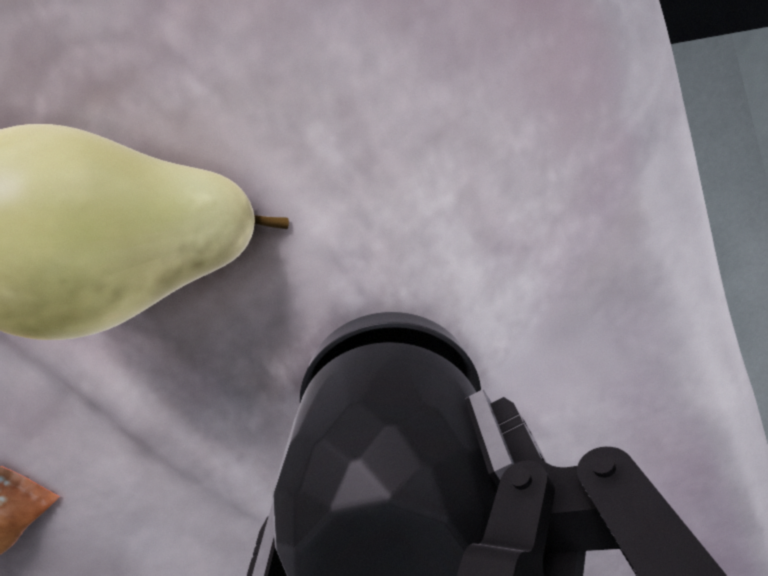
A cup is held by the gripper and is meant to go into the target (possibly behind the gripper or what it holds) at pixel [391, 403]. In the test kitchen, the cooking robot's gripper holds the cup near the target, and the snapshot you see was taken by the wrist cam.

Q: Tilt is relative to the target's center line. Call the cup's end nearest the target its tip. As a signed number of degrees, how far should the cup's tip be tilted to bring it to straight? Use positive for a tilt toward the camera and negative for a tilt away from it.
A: +8°

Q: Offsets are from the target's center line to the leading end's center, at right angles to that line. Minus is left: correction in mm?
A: 1.2 mm

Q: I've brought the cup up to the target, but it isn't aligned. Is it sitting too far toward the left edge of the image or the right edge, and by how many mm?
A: The left edge, 1.2 mm

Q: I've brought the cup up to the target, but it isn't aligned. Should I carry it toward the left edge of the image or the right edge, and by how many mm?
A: The right edge, 1.2 mm

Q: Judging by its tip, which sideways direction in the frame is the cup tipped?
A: Right

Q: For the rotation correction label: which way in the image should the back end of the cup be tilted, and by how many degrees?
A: Right, 4°

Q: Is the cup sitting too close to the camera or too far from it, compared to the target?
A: Too close

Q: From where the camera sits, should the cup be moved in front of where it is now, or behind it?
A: behind
